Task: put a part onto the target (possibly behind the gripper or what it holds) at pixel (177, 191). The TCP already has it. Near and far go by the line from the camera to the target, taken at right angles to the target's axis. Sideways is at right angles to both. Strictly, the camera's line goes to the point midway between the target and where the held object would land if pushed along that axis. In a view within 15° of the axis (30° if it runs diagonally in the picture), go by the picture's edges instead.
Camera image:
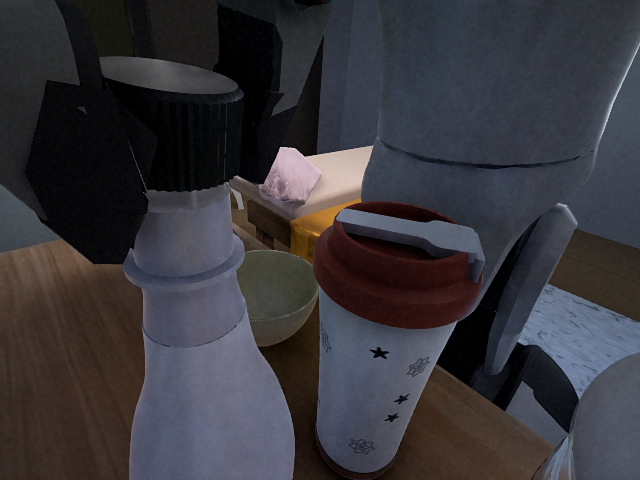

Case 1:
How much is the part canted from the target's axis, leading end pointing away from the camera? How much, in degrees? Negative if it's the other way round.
9

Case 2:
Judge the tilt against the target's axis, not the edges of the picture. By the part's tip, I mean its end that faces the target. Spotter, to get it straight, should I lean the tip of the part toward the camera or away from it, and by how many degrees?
Toward the camera, 9°

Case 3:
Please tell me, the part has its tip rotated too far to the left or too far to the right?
Too far to the left.

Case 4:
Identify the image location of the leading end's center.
(173, 161)

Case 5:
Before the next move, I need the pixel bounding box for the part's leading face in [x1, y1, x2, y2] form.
[96, 137, 239, 192]

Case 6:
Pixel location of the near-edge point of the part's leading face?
(177, 192)

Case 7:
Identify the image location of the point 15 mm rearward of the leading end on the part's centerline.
(169, 96)

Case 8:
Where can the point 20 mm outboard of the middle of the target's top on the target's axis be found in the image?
(163, 108)

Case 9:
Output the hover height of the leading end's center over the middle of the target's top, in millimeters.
8.0 mm

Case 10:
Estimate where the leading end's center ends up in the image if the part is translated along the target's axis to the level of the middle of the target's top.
(178, 191)

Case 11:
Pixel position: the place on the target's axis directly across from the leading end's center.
(172, 160)

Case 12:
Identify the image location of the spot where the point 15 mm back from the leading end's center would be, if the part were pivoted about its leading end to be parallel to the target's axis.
(162, 94)
